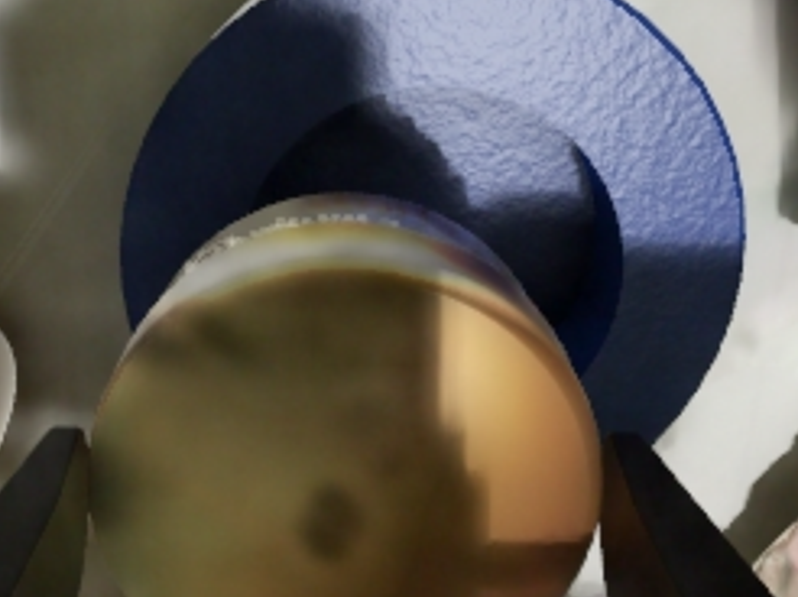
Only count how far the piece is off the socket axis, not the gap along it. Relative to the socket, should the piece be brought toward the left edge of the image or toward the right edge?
It should be brought toward the right edge.
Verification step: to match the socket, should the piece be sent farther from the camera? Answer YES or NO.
NO
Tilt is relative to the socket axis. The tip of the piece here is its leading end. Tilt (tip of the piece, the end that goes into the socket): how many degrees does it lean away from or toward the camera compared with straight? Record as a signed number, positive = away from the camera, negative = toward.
2°
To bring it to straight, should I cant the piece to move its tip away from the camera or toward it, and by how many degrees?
Tip toward the camera, 2°
